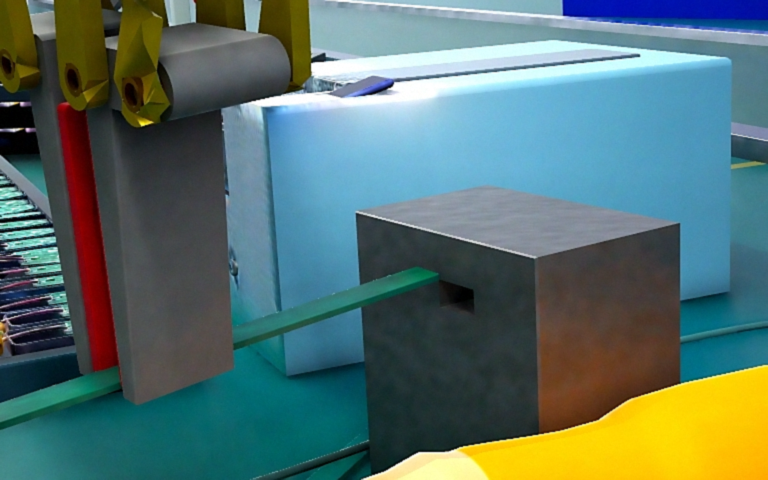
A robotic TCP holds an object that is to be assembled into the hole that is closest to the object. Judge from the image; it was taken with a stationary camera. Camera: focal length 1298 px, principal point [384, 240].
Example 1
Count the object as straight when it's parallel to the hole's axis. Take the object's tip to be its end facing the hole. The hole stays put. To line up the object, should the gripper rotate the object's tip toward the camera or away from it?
Rotate the tip 4° toward the camera.
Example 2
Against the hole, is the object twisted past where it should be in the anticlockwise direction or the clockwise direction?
clockwise
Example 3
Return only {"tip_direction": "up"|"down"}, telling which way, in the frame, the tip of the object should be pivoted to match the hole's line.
{"tip_direction": "down"}
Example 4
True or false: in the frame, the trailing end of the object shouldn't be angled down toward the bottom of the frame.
True
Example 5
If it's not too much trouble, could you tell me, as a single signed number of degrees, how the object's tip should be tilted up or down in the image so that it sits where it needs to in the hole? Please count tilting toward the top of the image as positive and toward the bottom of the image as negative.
-4°
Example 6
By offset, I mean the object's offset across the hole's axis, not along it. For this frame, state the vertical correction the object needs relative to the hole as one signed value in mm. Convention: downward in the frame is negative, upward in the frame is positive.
-7 mm
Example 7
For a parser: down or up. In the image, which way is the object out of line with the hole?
up
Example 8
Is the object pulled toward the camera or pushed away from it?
pushed
